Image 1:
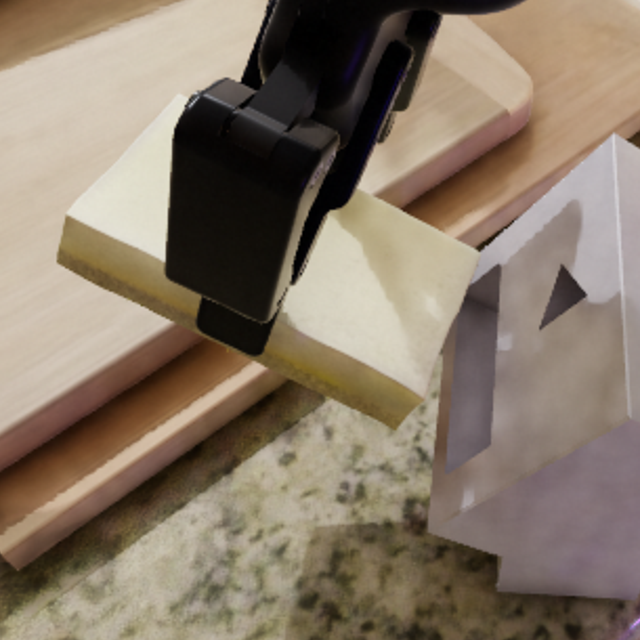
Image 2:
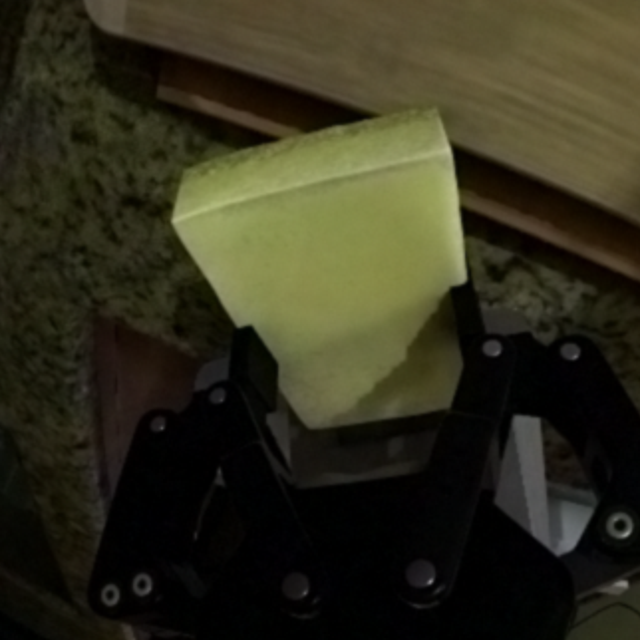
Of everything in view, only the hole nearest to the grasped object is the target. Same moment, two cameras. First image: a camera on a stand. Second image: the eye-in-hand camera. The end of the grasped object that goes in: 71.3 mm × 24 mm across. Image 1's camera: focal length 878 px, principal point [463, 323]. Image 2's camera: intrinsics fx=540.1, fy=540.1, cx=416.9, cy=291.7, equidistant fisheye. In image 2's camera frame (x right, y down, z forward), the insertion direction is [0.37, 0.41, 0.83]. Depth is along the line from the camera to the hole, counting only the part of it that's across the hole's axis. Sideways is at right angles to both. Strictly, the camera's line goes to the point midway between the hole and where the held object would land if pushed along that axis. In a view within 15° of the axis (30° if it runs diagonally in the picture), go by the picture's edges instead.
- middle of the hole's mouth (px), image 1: [474, 362]
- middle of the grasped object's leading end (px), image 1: [444, 338]
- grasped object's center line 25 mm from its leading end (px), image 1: [376, 303]
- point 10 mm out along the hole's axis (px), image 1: [449, 351]
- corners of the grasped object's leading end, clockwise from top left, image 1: [483, 251], [427, 396], [400, 435], [457, 291]
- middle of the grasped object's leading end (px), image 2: [392, 394]
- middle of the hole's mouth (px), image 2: [391, 408]
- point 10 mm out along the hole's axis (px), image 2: [381, 403]
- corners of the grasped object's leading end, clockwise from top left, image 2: [309, 385], [473, 354], [484, 402], [310, 434]
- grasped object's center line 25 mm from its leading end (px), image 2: [379, 361]
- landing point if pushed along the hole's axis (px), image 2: [403, 401]
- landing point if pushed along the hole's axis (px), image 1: [471, 350]
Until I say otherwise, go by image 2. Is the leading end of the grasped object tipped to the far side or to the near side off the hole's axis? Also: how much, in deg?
3° to the far side
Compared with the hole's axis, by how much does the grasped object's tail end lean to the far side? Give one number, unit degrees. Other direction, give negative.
-3
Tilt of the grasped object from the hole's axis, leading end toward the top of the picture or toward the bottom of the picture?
down
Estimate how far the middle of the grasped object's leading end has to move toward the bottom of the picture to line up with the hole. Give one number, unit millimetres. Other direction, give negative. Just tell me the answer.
5.2
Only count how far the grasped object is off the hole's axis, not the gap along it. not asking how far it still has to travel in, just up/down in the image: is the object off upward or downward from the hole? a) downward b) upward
b
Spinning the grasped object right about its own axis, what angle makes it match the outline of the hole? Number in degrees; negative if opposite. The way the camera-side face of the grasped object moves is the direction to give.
-3
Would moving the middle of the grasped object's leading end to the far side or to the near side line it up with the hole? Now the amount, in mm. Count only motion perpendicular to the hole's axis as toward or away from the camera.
3.2 mm to the far side
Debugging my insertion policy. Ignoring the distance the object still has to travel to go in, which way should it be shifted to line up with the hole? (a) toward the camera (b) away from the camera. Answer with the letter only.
b
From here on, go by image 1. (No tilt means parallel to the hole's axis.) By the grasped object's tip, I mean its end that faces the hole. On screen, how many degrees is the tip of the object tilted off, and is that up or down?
3°, down
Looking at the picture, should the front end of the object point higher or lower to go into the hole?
higher
